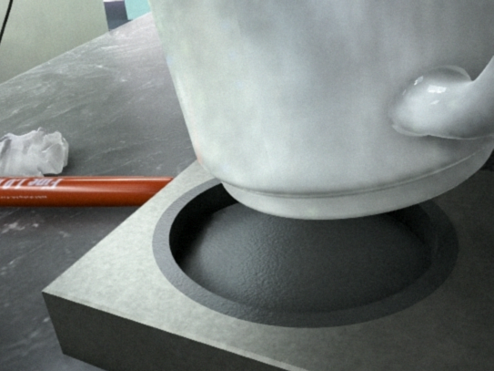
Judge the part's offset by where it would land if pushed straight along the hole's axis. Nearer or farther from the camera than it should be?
nearer

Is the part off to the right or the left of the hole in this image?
The right

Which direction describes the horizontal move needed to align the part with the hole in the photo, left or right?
Left

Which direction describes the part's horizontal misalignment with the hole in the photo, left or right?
Right

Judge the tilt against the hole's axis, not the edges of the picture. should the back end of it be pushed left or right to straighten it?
right
